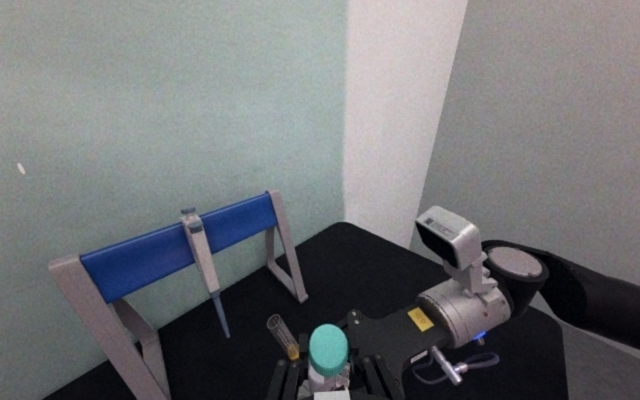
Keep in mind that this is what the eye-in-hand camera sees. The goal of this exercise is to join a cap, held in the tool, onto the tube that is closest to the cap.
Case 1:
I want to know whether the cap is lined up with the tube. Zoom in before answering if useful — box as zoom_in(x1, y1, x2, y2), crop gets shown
zoom_in(290, 290, 400, 400)
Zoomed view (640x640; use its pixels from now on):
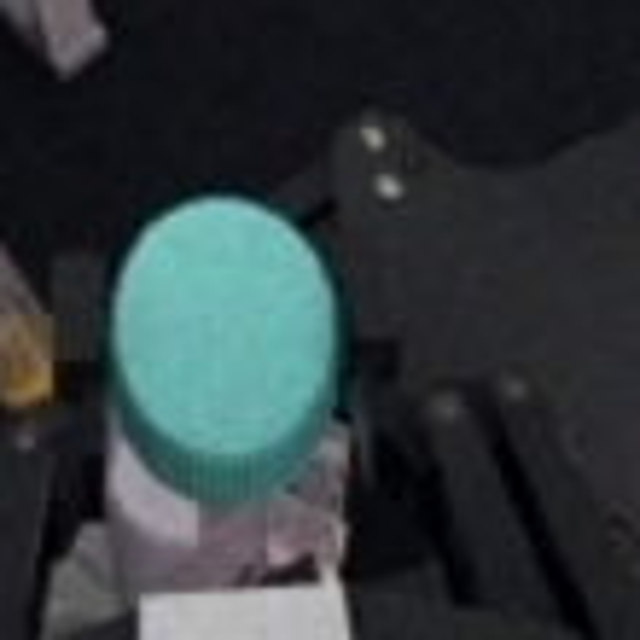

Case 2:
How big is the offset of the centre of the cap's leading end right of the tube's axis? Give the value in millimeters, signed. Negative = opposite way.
6.3

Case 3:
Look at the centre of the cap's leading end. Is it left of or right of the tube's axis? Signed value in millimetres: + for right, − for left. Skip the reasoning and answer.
6.3

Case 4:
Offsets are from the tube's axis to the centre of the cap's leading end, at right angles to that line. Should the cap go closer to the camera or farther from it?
Farther

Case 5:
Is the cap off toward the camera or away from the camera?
toward the camera

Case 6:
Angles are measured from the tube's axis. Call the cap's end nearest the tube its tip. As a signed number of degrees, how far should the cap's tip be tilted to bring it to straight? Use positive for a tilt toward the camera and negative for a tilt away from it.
+6°

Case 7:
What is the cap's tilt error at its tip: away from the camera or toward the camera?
The tip is off by 6° away from the camera.

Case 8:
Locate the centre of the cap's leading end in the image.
(222, 358)

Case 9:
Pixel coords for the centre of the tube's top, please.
(183, 434)

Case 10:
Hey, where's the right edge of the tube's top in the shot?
(270, 433)

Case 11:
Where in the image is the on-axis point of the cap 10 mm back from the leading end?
(222, 329)
